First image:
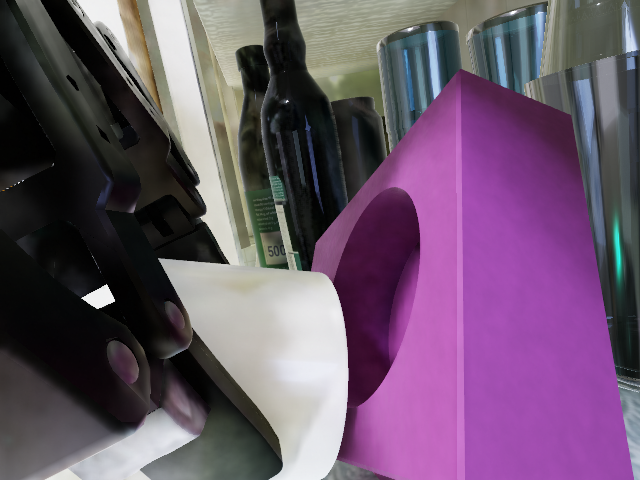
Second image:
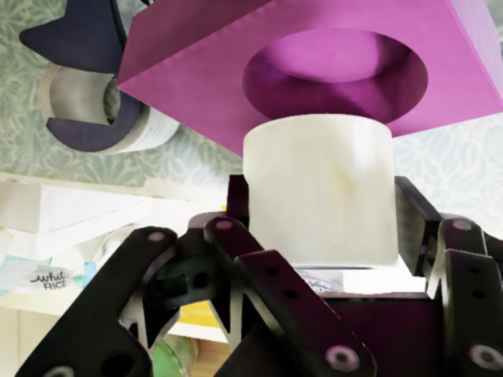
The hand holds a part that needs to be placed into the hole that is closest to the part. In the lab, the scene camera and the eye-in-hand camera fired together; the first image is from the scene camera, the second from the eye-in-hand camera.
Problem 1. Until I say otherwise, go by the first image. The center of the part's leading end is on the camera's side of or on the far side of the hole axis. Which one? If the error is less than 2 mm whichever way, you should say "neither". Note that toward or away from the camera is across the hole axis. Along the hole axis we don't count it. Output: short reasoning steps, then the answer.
The first image: leading end at (316, 368), hole at (362, 291)
The second image: leading end at (315, 139), hole at (331, 90)
Let g be the gap along the axis, d the offset away from the first image's camera, and s the offset downward in the first image
s ≈ 24.1 mm
In the first image it looks 7.9 mm out along the axis: 0.94 g + 0.35 d - 0.04 s = 7.9
In the second image it looks -5.2 mm across the axis (right is positive): -0.95 d + 0.31 s = -5.2
Solving: g = 4.5 mm, d = 13.3 mm
Answer: far side

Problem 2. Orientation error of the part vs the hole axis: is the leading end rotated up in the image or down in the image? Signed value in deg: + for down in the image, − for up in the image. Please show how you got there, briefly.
Leading end at (316, 368)
20 mm back along its center line: (248, 367)
If it were straight, that would be at (250, 354)
The difference has a component of 12.3 px down in the image
At about 3.67 px/mm, that's 12.3 / 3.67 = 3.4 mm
Its back end leans asin(3.4 / 20) = 10° that way, so its leading end points up in the image
Answer: -10
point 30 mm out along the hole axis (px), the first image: (258, 264)
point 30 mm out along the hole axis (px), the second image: (327, 172)
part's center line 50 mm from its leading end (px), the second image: (318, 267)
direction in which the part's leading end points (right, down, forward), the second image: [0.01, -0.98, 0.21]
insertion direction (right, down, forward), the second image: [0.10, -0.93, 0.34]
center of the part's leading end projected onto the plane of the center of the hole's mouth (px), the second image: (316, 129)
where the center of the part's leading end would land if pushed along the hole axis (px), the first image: (330, 371)

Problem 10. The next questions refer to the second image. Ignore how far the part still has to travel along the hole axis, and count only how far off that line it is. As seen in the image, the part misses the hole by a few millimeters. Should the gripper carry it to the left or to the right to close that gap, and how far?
To the right, 4.7 mm

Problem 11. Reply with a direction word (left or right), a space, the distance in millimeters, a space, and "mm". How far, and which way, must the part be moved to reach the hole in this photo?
right 4.7 mm
